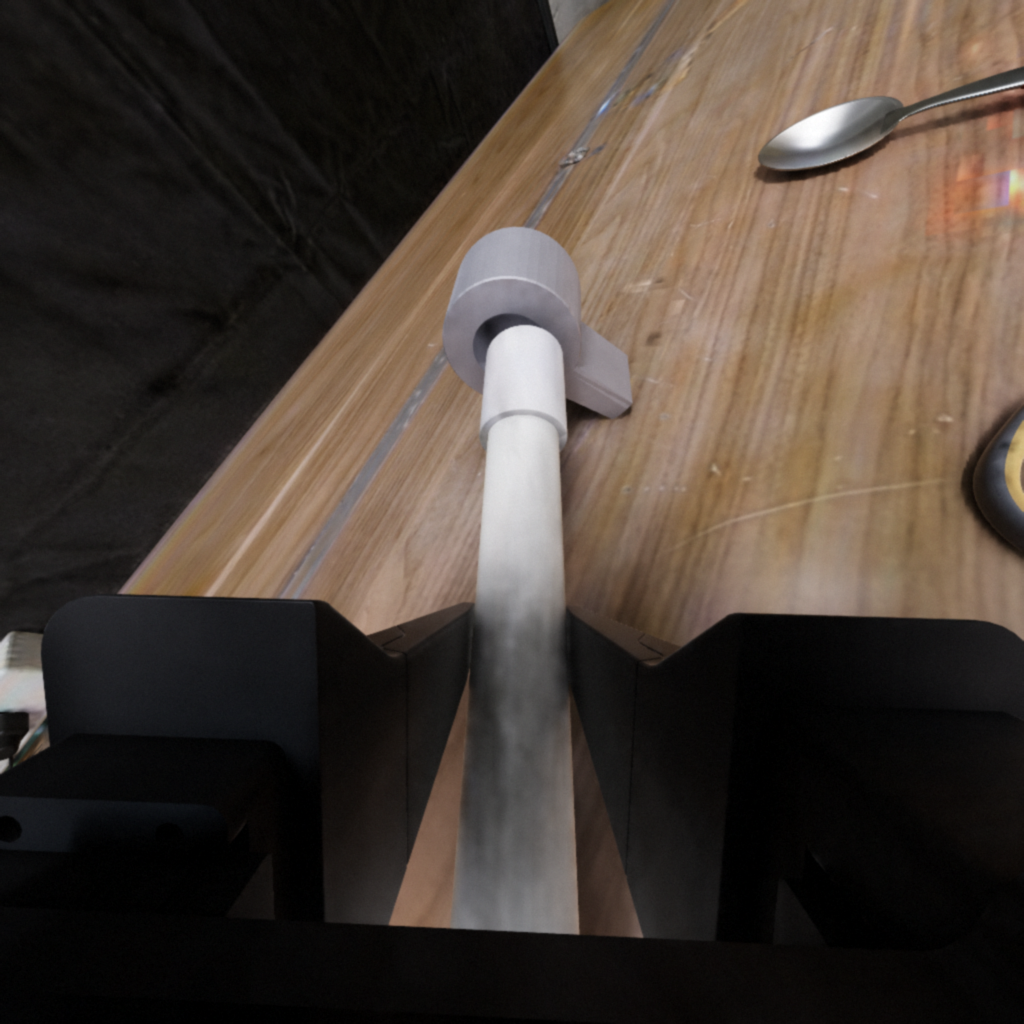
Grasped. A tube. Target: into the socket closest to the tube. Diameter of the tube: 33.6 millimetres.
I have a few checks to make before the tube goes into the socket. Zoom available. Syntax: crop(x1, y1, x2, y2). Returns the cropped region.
crop(350, 250, 720, 620)
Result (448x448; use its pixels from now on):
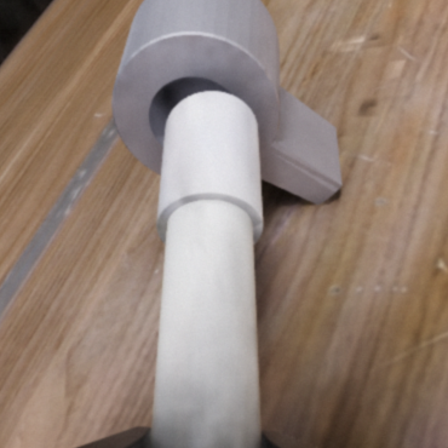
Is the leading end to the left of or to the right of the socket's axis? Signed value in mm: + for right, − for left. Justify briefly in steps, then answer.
Leading end at (211, 134), socket at (195, 122)
Gap along the axis ≈ 6.1 mm
Pushed straight in, it lands at (212, 122)
Its miss has a component of 17.1 px right
Scale that way ≈ 2.69 px/mm
Offset = 17.1 / 2.69 = 6.4 mm
Answer: 6.4
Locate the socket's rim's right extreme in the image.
(241, 129)
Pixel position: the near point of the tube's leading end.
(217, 90)
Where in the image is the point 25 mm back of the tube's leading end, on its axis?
(210, 185)
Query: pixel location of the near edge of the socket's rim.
(199, 77)
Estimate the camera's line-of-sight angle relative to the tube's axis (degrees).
39
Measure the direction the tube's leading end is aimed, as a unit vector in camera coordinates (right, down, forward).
[0.03, -0.89, 0.45]
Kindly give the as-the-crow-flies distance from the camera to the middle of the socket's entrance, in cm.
16.8 cm
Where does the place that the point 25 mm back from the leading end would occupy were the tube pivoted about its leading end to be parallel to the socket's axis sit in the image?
(206, 184)
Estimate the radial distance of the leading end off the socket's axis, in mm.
6.4
